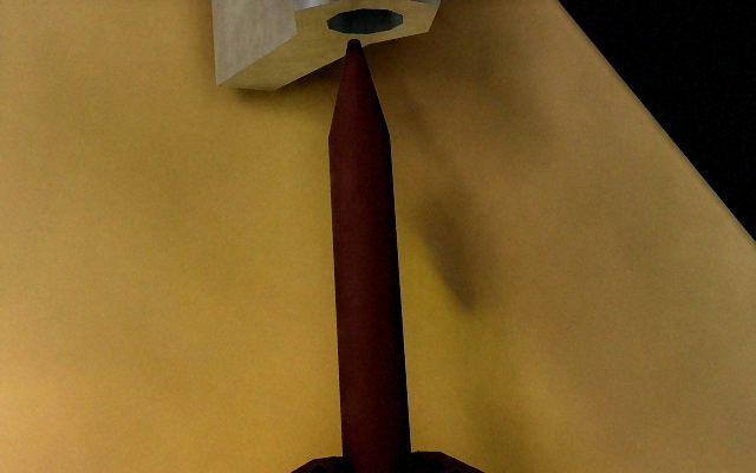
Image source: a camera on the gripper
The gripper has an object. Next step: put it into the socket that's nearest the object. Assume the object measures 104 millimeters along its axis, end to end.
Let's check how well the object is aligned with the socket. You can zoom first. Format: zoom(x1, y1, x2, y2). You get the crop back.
zoom(160, 10, 450, 300)
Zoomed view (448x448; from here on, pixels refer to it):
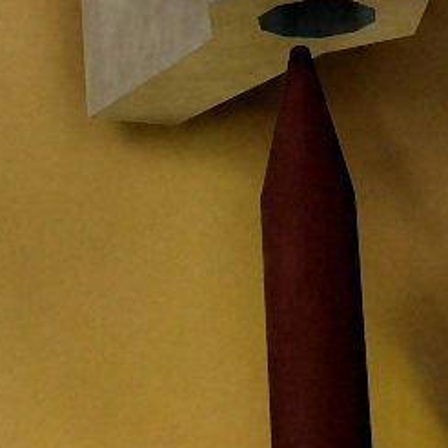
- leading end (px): (300, 50)
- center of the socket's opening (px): (317, 19)
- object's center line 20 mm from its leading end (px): (310, 229)
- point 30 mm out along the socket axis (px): (335, 315)
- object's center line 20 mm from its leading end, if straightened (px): (311, 239)
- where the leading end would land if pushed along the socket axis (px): (299, 34)
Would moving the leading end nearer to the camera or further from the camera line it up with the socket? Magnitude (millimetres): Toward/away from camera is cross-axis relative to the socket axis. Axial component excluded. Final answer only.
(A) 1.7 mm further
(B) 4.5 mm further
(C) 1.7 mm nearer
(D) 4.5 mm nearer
D
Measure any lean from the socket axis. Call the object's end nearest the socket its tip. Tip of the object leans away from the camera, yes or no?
Yes
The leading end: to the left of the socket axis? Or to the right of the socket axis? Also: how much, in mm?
2.0 mm left
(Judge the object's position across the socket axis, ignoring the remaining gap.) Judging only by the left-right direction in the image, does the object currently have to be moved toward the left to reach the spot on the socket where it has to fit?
No
